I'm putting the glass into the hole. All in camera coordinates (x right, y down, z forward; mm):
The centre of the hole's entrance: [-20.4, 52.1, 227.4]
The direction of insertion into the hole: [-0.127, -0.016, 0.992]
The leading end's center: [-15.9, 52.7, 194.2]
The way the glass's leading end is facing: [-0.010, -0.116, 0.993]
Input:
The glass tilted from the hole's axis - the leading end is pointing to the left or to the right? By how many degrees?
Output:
right, 7°

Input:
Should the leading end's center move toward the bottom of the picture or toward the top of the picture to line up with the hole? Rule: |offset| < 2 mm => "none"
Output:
none

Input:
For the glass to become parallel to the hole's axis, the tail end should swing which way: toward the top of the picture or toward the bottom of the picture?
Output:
up
